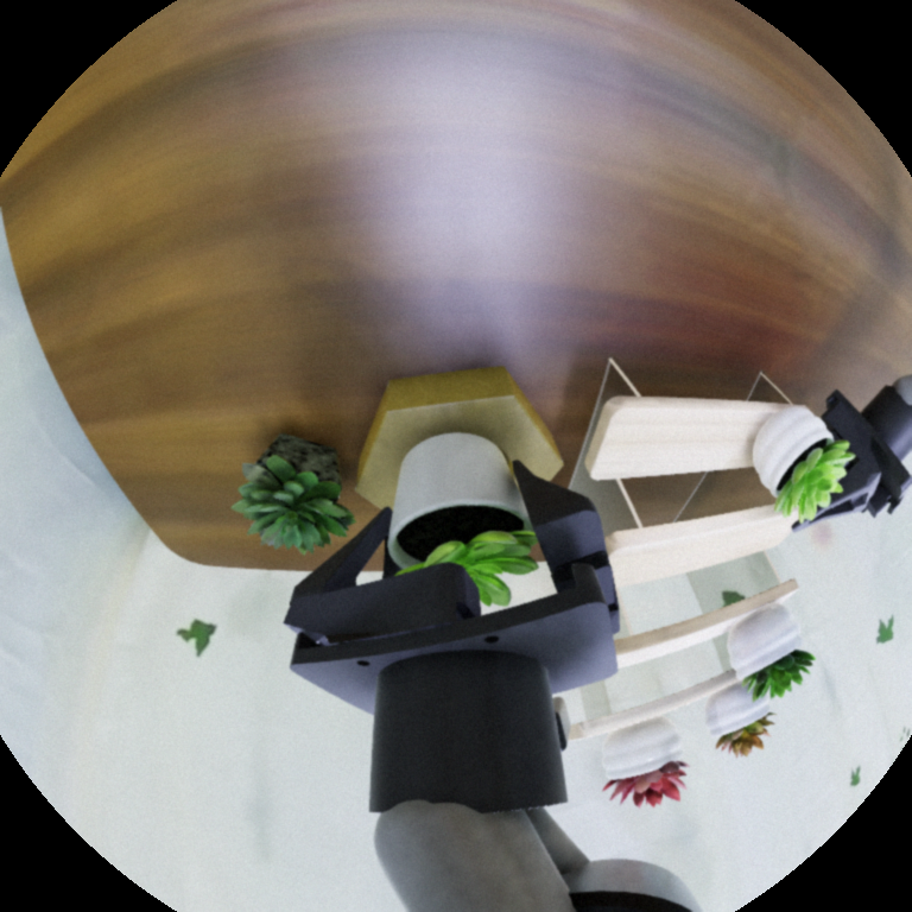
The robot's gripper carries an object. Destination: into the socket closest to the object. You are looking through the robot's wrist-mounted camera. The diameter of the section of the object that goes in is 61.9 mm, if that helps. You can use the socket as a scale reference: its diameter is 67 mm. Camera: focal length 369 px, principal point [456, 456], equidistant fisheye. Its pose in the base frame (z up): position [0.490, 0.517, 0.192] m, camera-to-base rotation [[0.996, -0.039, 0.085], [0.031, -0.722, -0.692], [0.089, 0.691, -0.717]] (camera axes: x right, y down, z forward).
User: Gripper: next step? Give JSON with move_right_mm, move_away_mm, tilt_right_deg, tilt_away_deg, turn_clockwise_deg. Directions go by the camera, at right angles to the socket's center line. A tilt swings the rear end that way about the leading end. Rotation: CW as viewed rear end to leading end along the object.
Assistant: {"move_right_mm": 3.3, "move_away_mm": 19.2, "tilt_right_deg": 0, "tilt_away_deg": 0, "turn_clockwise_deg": 0}
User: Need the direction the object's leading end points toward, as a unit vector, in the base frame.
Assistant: [0.00, -0.01, -1.00]
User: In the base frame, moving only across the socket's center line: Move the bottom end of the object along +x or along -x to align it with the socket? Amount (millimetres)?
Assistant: +x, 6 mm
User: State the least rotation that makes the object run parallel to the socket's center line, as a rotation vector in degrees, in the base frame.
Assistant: [0, 0, 0]
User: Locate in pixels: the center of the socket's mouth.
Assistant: [459, 479]
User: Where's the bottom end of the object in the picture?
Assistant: [453, 471]
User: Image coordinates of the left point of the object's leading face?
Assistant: [401, 477]
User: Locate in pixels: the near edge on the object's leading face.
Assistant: [448, 431]
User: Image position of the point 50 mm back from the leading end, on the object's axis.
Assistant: [462, 546]
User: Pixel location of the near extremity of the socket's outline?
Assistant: [455, 439]
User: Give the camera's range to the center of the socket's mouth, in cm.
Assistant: 22.9 cm
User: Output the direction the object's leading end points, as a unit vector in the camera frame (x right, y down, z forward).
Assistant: [-0.09, -0.69, 0.72]
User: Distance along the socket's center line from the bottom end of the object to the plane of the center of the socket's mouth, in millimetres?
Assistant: 11 mm
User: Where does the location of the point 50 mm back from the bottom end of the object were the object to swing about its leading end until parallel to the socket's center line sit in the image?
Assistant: [462, 547]
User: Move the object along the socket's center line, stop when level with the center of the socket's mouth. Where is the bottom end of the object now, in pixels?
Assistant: [451, 458]
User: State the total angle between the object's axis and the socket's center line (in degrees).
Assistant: 0°
